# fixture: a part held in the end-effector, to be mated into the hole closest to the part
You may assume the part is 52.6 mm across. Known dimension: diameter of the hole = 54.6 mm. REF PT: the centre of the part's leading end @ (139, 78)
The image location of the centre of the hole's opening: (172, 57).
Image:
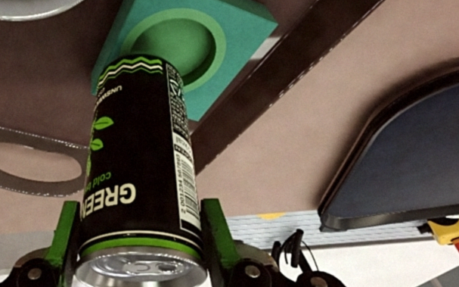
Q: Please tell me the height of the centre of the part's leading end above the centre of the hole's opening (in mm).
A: 6.0
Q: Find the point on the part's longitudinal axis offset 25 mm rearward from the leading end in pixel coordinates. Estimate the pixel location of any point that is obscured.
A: (139, 106)
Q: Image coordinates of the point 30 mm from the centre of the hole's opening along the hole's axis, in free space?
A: (181, 89)
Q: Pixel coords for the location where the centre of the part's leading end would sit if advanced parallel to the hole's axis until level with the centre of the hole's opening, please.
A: (138, 72)
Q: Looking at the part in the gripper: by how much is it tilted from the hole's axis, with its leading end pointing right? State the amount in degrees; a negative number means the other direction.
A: +6
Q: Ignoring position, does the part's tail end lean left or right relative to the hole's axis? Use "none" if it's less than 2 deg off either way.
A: Left
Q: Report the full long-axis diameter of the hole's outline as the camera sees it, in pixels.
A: 89
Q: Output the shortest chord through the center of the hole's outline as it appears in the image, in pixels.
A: 69
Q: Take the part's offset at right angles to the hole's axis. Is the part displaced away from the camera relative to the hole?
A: Yes
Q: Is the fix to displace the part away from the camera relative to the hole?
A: No
